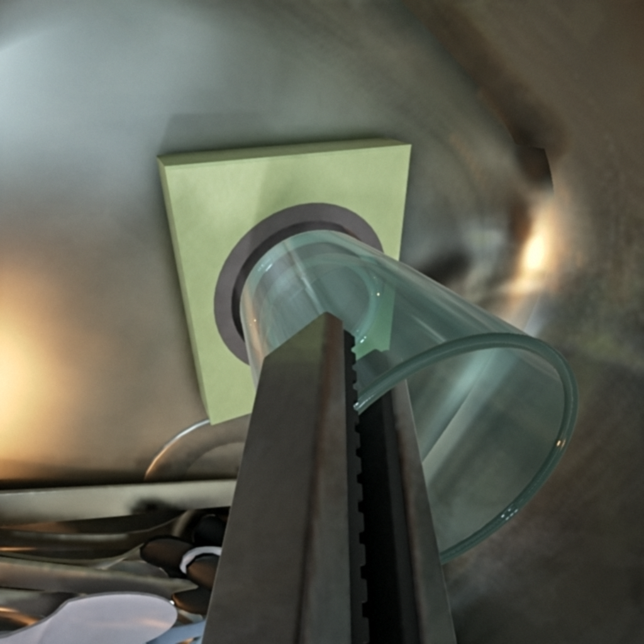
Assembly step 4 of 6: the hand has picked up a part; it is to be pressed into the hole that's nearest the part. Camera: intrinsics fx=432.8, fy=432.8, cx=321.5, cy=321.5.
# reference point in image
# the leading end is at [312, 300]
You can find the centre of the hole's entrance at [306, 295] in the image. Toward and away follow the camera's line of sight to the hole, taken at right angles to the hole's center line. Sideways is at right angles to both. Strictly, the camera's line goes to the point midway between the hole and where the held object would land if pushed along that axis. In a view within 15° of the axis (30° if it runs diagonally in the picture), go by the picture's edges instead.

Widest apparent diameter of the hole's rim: 155 px
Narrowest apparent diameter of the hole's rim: 125 px
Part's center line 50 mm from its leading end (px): [366, 372]
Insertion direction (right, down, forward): [-0.43, -0.48, 0.76]
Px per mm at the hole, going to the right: 2.5
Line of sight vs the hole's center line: 36.4°
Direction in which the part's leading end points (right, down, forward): [-0.34, -0.47, 0.81]
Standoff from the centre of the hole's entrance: 4.6 mm
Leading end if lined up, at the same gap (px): [311, 300]
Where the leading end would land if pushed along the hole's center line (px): [308, 295]
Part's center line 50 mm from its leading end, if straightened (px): [380, 372]

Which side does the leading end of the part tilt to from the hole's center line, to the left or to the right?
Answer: Right

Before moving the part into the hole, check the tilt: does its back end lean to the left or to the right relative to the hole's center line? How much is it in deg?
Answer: Left, 3.5°

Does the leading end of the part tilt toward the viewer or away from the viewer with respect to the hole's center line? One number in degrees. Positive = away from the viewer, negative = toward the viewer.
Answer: 5.0

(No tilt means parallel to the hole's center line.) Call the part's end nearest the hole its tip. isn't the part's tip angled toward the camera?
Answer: no
